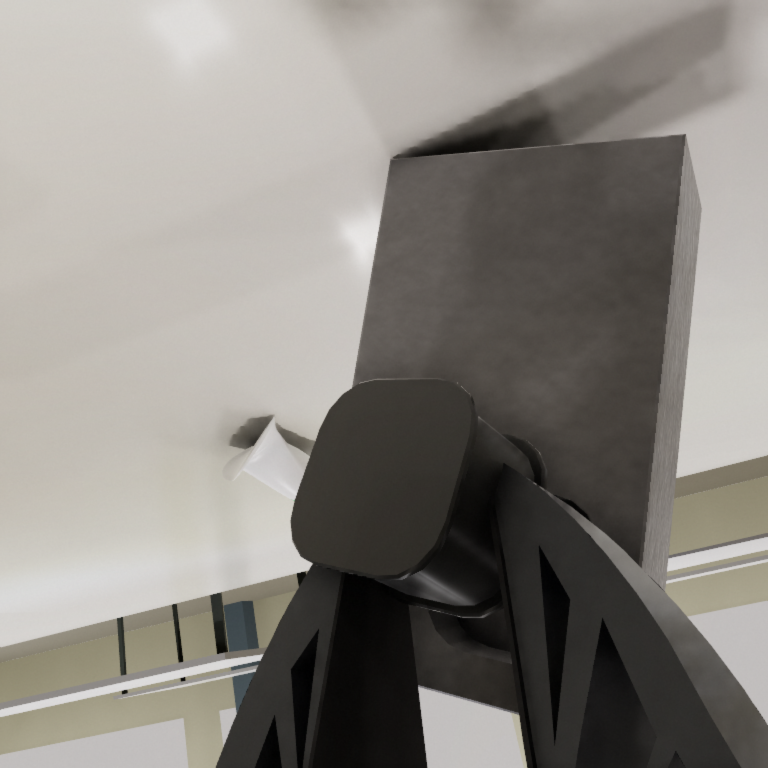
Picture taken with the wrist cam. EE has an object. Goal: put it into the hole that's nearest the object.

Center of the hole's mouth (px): (509, 573)
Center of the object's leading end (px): (461, 521)
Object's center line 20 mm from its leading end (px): (380, 472)
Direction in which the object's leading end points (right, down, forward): [0.60, 0.44, 0.67]
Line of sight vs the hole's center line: 18°
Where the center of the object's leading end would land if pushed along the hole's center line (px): (518, 531)
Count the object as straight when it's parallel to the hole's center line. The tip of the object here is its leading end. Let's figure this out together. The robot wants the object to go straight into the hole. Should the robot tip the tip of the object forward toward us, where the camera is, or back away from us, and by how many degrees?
Back away from us, 13 degrees.
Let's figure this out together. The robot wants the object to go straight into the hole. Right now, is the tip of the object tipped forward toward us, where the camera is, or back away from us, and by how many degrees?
Forward toward us, 13 degrees.
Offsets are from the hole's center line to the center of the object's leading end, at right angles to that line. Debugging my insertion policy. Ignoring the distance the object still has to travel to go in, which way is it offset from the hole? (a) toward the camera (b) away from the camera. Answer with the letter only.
a
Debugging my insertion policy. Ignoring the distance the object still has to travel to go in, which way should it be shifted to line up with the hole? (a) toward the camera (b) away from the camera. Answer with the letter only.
b
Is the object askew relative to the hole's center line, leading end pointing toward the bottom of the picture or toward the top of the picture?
Down
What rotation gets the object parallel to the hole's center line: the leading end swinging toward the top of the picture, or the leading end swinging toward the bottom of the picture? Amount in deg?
Up, 14°
